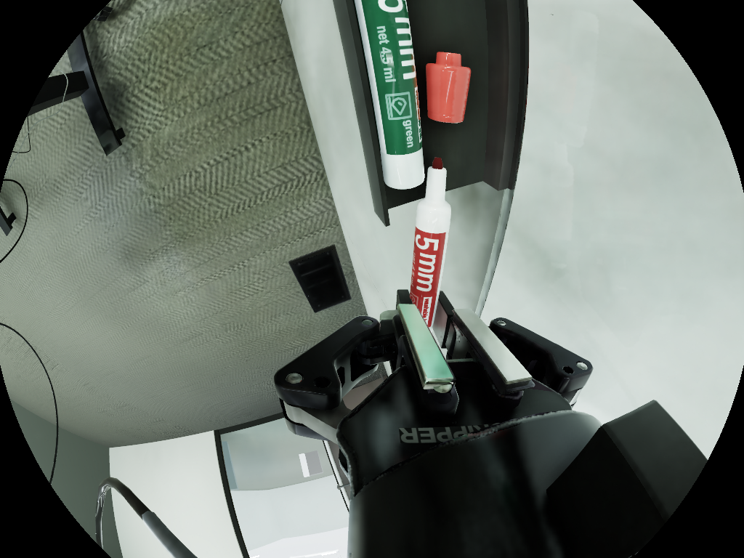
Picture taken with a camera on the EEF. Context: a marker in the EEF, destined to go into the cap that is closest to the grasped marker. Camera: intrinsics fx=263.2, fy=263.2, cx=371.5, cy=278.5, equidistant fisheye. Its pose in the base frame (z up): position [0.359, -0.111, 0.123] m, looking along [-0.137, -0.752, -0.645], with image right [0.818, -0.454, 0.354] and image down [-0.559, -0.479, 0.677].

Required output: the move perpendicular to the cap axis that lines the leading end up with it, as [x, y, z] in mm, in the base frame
[2.1, -1.0, 0.2]
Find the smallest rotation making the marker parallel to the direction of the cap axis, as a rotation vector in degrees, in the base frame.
[10, -5, 6]
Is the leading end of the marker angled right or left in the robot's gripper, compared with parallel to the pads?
left
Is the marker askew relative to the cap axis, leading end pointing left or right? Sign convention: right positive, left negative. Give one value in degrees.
-1
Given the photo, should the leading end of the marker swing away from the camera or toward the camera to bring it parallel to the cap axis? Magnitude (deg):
toward, 13°
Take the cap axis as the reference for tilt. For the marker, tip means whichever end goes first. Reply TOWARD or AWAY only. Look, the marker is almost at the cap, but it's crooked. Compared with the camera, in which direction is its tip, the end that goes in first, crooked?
AWAY
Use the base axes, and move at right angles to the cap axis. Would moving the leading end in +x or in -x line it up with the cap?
+x
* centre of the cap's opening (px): [445, 118]
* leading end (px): [438, 157]
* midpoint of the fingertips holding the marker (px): [418, 304]
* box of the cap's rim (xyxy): [429, 115, 461, 122]
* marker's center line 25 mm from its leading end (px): [434, 207]
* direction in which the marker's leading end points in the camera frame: [-0.02, -0.81, -0.58]
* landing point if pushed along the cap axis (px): [440, 118]
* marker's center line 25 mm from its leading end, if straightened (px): [433, 202]
